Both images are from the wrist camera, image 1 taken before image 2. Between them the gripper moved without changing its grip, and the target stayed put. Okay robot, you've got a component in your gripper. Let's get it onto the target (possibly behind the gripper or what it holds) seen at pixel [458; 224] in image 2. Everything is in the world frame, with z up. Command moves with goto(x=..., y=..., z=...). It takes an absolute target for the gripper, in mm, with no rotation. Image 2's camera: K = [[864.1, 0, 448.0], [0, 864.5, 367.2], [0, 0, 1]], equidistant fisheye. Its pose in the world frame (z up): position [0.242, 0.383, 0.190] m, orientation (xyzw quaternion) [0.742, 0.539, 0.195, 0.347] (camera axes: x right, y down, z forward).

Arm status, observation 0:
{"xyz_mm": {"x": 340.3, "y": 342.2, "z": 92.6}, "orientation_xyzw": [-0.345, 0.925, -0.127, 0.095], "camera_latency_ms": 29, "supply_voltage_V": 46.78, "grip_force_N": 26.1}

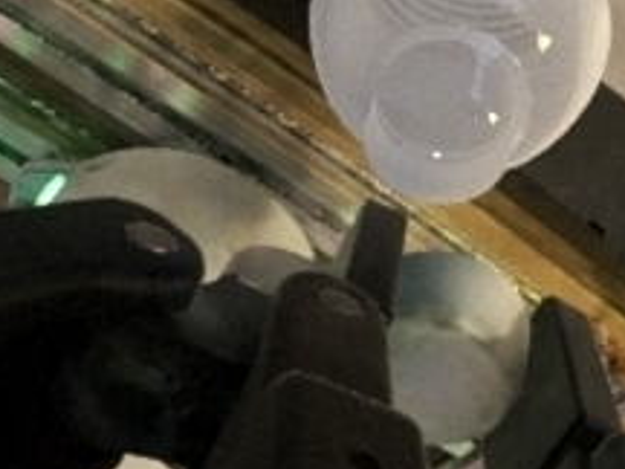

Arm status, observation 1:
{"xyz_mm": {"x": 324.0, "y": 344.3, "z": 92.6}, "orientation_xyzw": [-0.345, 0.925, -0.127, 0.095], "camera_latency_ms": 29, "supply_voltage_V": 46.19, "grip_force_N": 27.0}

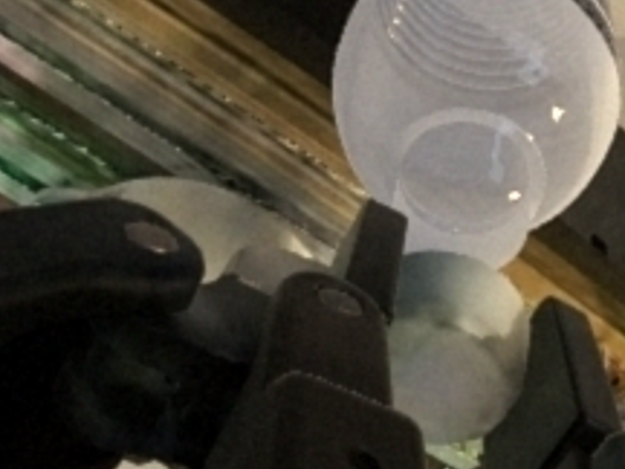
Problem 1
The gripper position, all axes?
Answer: {"x": 324.0, "y": 344.3, "z": 92.6}
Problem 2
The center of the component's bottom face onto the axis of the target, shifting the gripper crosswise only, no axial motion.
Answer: goto(x=322.8, y=345.5, z=92.6)
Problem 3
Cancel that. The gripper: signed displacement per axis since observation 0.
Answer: {"x": -16.3, "y": 2.1, "z": 0.0}
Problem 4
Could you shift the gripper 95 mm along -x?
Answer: goto(x=229.0, y=344.3, z=92.6)
